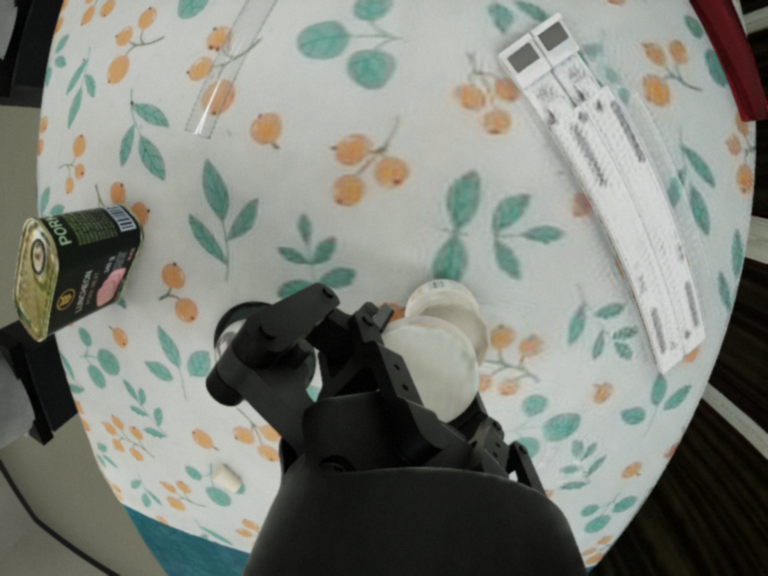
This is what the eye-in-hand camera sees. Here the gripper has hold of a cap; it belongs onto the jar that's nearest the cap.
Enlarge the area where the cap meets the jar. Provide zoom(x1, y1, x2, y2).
zoom(320, 200, 560, 440)
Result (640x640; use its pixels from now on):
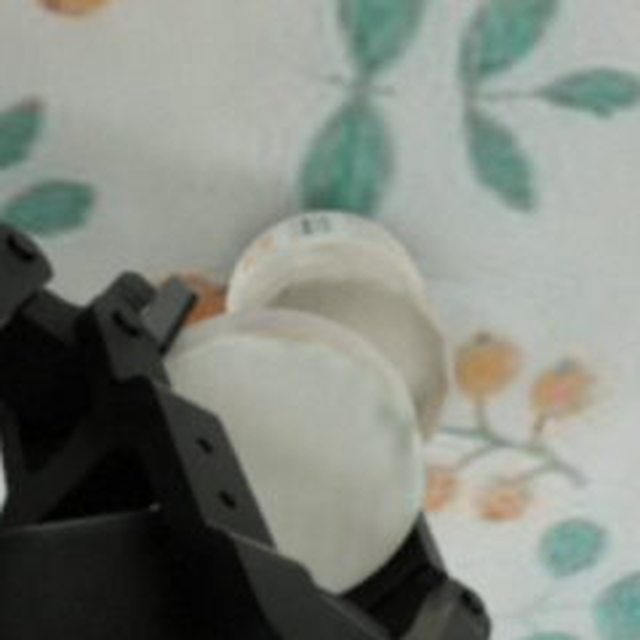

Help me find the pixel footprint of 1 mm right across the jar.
4.8

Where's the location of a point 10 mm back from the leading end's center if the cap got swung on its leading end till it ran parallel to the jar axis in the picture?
(265, 478)

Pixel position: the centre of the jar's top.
(341, 384)

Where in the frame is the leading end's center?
(265, 450)

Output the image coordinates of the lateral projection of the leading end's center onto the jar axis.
(354, 447)

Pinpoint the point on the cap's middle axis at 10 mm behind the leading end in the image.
(265, 479)

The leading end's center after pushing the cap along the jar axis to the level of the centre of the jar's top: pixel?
(263, 386)
